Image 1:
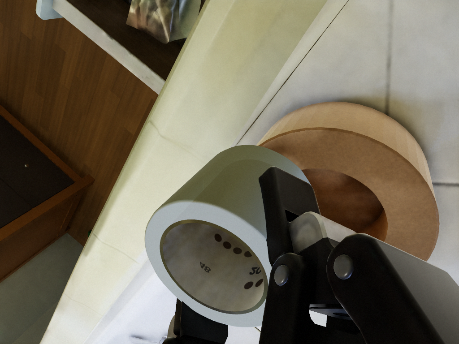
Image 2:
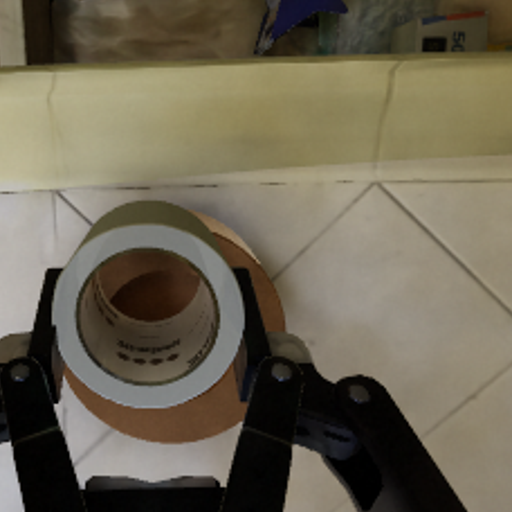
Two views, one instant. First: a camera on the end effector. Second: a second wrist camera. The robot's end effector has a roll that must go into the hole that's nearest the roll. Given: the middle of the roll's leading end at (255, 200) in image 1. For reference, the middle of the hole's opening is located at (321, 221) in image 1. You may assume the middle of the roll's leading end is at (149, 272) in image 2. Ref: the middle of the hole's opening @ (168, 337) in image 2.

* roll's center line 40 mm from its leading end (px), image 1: (219, 255)
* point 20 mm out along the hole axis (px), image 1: (313, 248)
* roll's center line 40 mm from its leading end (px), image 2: (147, 309)
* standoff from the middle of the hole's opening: 12 mm
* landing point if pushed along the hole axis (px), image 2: (150, 264)
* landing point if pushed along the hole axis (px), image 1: (263, 187)

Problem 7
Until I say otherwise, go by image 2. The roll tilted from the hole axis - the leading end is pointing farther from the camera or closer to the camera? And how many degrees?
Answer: farther, 0.7 degrees

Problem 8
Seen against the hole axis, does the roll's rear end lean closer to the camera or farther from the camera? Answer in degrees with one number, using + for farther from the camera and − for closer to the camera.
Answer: -0.7

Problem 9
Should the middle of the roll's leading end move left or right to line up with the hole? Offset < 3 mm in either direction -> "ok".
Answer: right

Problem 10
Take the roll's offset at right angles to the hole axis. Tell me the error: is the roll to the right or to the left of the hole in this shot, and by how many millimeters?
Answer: To the left, 8 millimeters

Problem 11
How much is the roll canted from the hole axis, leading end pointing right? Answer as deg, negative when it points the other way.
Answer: -0.7

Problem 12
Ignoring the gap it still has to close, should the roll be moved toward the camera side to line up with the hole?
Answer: No

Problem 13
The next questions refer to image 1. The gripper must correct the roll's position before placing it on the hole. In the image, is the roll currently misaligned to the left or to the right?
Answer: To the left

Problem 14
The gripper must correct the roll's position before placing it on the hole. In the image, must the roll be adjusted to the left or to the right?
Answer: To the right

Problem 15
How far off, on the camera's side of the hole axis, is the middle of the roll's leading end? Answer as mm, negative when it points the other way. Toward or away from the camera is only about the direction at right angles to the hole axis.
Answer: 5

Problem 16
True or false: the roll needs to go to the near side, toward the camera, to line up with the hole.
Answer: False
